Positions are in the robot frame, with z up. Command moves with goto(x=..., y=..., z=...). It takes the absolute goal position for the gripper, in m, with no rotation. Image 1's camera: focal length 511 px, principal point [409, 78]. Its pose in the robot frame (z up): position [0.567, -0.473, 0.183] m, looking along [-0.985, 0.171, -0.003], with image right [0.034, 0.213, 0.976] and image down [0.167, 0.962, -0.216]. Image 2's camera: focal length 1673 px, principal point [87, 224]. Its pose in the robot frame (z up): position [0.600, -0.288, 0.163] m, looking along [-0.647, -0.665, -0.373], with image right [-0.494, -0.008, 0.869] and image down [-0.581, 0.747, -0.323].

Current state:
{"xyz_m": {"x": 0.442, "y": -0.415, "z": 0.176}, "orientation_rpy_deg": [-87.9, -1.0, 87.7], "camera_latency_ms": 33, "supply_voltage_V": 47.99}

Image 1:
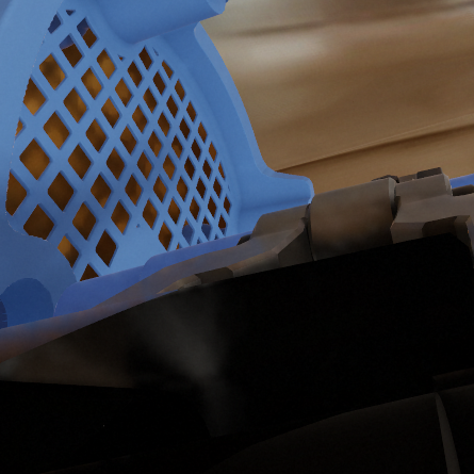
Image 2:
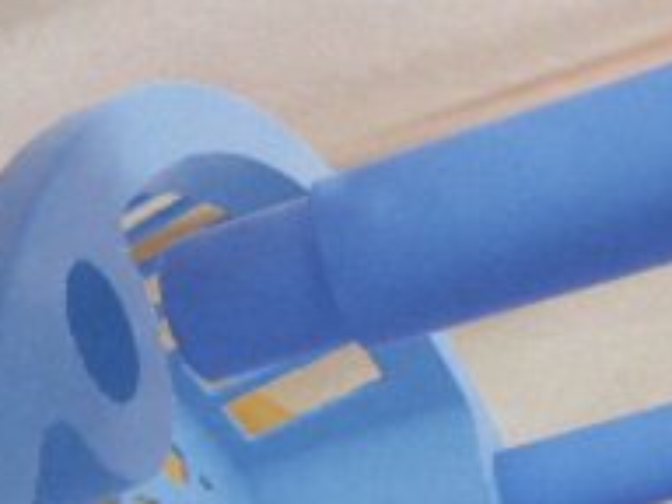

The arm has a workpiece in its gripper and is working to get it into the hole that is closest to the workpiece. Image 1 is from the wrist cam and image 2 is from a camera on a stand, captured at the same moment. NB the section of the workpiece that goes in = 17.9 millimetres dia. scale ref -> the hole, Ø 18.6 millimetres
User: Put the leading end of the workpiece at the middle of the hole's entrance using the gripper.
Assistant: goto(x=0.441, y=-0.418, z=0.164)

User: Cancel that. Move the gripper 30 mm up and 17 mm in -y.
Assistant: goto(x=0.442, y=-0.432, z=0.206)

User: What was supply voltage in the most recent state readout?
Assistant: 47.99 V
